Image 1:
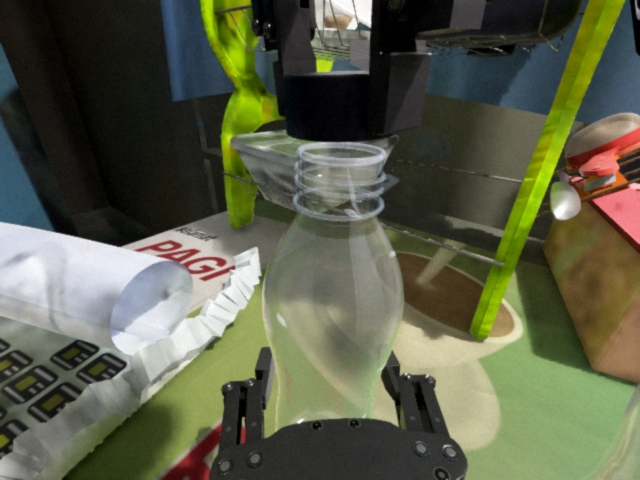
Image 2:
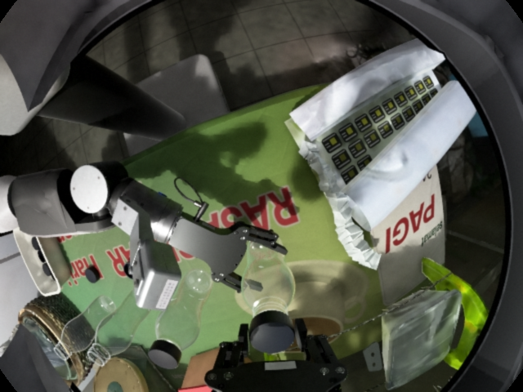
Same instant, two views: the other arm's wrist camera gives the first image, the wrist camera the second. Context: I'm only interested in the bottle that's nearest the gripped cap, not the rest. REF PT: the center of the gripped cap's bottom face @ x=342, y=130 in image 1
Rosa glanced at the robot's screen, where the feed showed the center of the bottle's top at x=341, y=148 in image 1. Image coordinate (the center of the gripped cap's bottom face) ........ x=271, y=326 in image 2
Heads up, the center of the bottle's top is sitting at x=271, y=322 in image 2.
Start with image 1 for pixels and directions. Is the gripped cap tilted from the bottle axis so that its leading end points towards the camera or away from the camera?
Away
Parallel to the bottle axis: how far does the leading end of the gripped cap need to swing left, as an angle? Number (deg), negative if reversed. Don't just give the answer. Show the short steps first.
Leading end at x=342, y=130
10 mm back along its center line: x=342, y=99
If it were straight, that would be at x=343, y=99
The difference has a component of 1.4 px left
At about 2.91 px/mm, that's 1.4 / 2.91 = 0.5 mm
Its back end leans asin(0.5 / 10) = 3° that way, so its leading end points right
Answer: 3
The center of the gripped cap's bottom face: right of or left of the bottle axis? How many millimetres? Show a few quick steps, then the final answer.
Leading end at x=342, y=130, bottle at x=341, y=148
Gap along the axis ≈ 6.6 mm
Pushed straight on, it lands at x=341, y=148
Its miss has a component of 0.1 px right
Scale that way ≈ 2.69 px/mm
Offset = 0.1 / 2.69 = 0.0 mm
Answer: 0.0 mm
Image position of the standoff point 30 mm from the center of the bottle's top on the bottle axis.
x=346, y=53
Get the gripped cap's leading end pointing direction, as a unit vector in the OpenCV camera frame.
[0.03, 0.86, 0.51]
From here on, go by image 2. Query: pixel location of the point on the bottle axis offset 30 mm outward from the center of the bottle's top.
x=273, y=344
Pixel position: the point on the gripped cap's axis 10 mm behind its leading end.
x=271, y=333
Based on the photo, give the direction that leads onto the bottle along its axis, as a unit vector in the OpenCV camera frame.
[-0.02, -0.14, 0.99]
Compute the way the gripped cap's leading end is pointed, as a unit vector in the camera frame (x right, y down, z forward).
[-0.01, -0.06, 1.00]
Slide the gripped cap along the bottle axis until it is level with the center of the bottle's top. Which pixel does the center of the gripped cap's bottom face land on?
x=270, y=322
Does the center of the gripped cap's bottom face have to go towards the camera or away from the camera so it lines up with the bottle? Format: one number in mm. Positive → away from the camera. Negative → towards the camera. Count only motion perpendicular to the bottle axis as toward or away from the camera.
0.2
